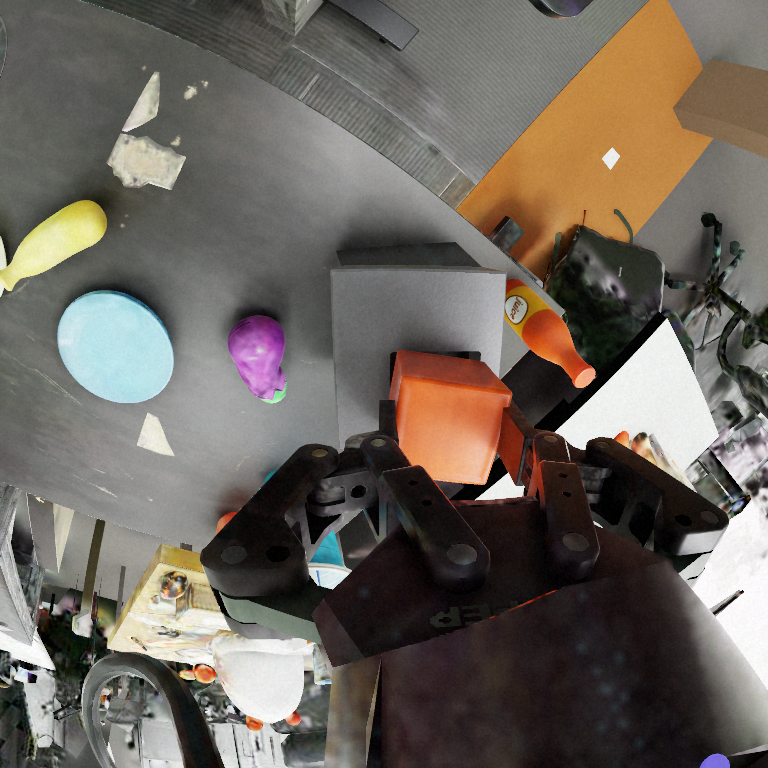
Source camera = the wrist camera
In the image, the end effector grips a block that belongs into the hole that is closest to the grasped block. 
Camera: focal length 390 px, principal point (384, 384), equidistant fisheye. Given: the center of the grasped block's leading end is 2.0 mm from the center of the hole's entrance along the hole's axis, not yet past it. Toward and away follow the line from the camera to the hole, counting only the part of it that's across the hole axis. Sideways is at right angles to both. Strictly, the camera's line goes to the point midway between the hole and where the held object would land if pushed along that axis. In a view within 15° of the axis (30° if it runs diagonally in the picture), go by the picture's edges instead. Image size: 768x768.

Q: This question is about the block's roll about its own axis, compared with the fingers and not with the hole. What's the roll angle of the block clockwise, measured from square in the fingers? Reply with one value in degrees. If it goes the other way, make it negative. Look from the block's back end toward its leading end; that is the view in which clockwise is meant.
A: 9
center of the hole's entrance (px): (434, 394)
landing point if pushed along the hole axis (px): (433, 394)
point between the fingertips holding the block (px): (444, 418)

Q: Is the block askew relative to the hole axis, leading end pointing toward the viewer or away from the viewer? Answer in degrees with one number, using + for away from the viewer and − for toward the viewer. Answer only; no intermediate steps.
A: -1

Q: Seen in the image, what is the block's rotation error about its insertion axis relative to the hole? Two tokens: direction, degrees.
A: clockwise 9

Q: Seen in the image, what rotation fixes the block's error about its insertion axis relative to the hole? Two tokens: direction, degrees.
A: anticlockwise 9
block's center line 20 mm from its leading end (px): (439, 411)
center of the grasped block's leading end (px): (433, 396)
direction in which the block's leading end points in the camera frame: [-0.01, -0.35, 0.94]
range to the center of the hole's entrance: 20.7 cm
